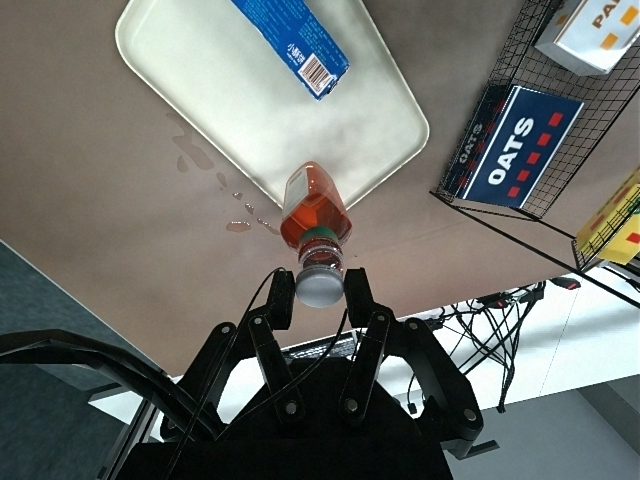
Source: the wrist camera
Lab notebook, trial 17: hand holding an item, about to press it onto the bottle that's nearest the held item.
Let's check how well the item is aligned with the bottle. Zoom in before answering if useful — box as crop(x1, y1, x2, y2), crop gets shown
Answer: crop(270, 210, 370, 310)
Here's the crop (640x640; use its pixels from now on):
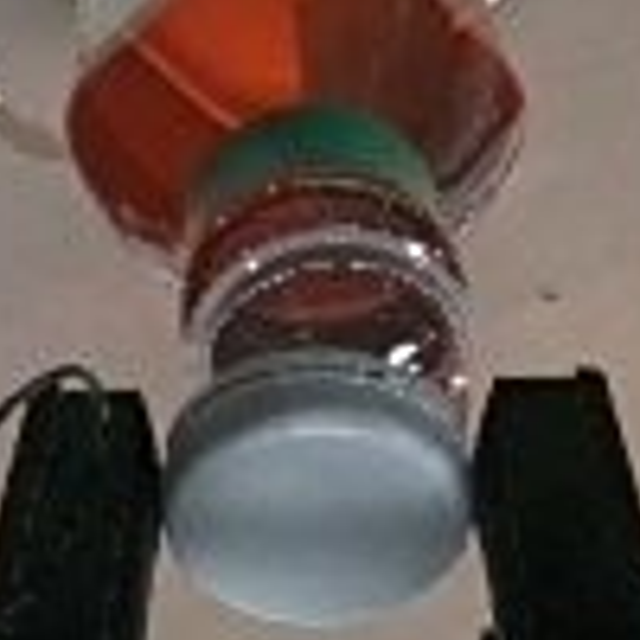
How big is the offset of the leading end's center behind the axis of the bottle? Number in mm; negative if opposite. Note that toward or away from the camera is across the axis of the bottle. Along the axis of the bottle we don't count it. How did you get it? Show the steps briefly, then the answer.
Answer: Leading end at (317,462), bottle at (339,418)
Gap along the axis ≈ 6.0 mm
Pushed straight on, it lands at (313,432)
Its miss has a component of 10.4 px away from the viewer
Scale that way ≈ 5.71 px/mm
Offset = 10.4 / 5.71 = 1.8 mm
=> 1.8
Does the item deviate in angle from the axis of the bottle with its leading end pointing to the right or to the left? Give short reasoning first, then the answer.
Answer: Leading end at (317,462)
10 mm back along its center line: (318,520)
If it were straight, that would be at (323,516)
The difference has a component of 5.9 px to the left
At about 7.97 px/mm, that's 5.9 / 7.97 = 0.7 mm
Its tail end leans asin(0.7 / 10) = 4° that way, so its leading end points to the right
=> right
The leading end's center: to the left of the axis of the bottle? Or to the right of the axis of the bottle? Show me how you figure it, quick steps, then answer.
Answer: Leading end at (317,462), bottle at (339,418)
Gap along the axis ≈ 6.0 mm
Pushed straight on, it lands at (313,432)
Its miss has a component of 27.7 px to the left
Scale that way ≈ 7.45 px/mm
Offset = 27.7 / 7.45 = 3.7 mm
=> left
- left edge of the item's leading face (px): (165,474)
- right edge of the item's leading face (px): (470,450)
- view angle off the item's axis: 46°
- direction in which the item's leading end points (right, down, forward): [-0.01, -0.58, 0.81]
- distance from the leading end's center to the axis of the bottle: 4.1 mm
